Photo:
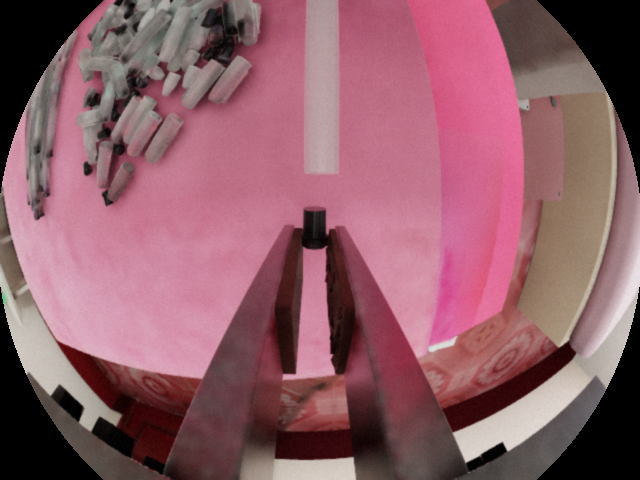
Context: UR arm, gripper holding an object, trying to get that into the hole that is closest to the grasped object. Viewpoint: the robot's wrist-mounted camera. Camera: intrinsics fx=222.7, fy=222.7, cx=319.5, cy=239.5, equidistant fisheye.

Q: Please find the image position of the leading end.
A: (314, 208)
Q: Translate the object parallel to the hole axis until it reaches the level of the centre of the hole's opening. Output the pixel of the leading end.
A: (314, 172)
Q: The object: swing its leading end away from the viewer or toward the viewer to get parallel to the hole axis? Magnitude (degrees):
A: 0.3° toward
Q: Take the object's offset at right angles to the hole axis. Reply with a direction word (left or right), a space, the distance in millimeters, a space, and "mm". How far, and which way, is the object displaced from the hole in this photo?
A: left 2 mm
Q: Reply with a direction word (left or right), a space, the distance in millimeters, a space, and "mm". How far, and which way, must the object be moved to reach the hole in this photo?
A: right 2 mm
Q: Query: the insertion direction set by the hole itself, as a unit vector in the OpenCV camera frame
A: [0.00, -0.93, -0.36]
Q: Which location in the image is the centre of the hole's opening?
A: (321, 173)
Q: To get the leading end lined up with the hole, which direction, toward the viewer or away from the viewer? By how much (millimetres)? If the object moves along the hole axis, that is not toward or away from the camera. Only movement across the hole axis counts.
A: Hard to tell from this view: somewhere between 8 mm toward and 9 mm away. I'd look again from closer, or from another side.
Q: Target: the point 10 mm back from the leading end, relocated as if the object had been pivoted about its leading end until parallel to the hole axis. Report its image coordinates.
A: (314, 239)
